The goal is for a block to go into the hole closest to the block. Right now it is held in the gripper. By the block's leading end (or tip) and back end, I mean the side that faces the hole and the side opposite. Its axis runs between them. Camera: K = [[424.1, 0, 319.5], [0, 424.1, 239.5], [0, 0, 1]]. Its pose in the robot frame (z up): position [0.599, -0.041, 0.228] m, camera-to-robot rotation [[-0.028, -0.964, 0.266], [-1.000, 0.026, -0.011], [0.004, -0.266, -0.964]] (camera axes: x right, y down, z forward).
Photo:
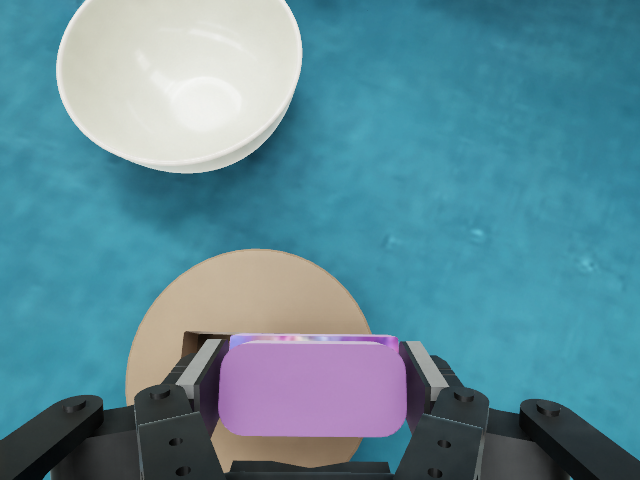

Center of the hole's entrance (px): (252, 370)
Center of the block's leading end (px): (314, 373)
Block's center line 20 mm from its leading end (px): (313, 380)
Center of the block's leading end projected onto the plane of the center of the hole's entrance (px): (314, 372)
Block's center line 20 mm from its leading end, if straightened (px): (313, 375)

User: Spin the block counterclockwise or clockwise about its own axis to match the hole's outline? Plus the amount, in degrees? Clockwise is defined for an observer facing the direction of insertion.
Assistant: Clockwise, 1°

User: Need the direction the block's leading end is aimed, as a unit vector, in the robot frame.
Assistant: [0.08, 0.00, -1.00]

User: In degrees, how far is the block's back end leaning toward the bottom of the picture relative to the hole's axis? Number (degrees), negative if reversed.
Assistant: 5

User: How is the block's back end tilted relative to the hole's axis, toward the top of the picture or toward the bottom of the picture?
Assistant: Down

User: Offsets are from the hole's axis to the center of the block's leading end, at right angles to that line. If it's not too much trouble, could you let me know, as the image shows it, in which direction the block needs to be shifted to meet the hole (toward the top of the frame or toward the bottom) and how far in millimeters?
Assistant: Toward the top of the frame, 1 mm

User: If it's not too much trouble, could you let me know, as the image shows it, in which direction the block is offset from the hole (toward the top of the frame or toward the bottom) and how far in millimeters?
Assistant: Toward the bottom of the frame, 1 mm

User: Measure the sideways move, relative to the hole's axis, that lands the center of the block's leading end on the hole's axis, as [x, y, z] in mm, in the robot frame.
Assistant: [1.6, 27.0, 0.0]

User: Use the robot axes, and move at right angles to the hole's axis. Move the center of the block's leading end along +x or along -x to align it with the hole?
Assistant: +x

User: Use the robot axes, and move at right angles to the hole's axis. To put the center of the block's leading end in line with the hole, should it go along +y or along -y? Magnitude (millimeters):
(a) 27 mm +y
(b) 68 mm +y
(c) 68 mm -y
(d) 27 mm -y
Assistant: a

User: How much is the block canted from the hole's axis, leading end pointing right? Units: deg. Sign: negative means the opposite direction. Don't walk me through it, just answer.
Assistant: 0
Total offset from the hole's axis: 27 mm
